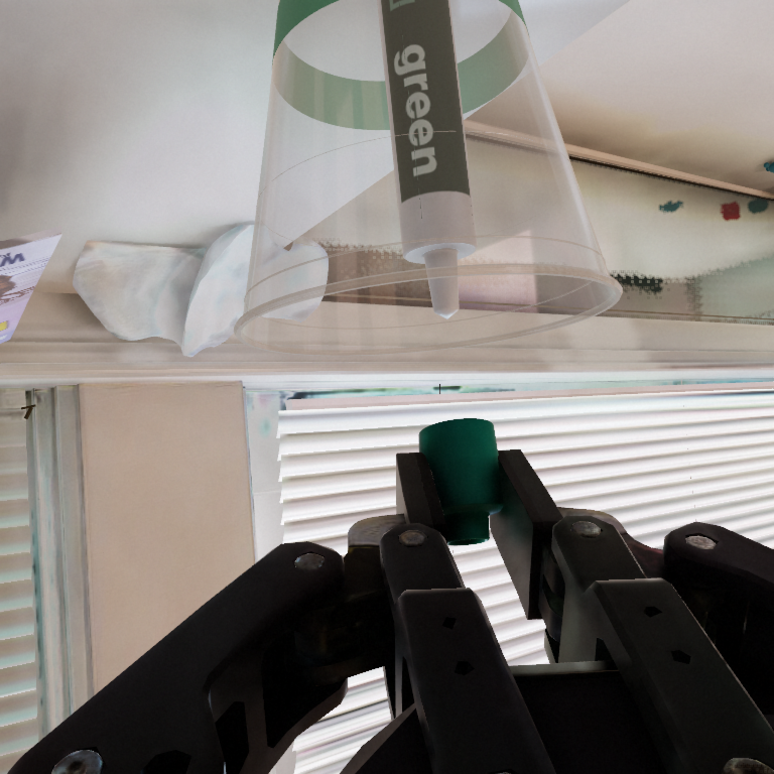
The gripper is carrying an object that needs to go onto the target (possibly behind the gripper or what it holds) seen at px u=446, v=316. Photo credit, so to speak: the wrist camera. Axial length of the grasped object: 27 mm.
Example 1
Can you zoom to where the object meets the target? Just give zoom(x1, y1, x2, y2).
zoom(330, 220, 690, 580)
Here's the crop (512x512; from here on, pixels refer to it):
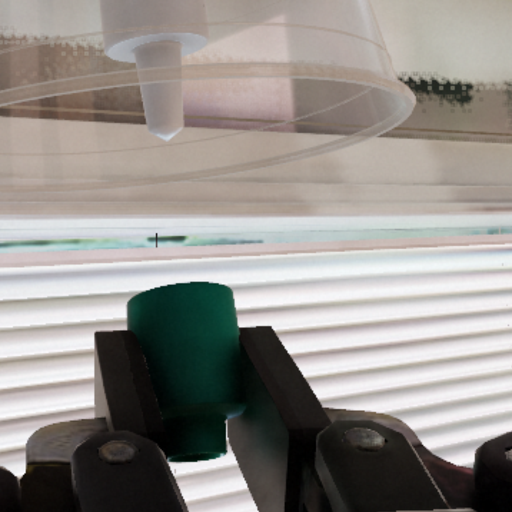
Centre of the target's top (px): (166, 137)
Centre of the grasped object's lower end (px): (178, 296)
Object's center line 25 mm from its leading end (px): (193, 444)
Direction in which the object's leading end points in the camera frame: [-0.06, -0.93, 0.36]
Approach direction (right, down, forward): [-0.09, -0.99, 0.10]
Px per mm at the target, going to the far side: 1.1
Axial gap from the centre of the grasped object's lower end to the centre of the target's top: 26 mm
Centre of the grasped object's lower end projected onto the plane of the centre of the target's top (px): (163, 144)
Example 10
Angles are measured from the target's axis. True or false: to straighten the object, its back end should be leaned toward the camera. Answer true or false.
false
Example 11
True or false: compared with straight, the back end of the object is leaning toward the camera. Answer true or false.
true
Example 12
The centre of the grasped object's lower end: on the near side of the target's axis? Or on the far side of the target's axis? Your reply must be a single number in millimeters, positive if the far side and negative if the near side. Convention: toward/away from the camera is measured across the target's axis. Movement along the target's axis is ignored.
5
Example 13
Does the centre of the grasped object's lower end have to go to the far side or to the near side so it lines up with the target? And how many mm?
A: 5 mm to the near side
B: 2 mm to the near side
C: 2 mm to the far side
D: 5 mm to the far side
A
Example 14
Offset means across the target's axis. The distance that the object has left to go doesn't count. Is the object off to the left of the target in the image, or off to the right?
It's off to the left.
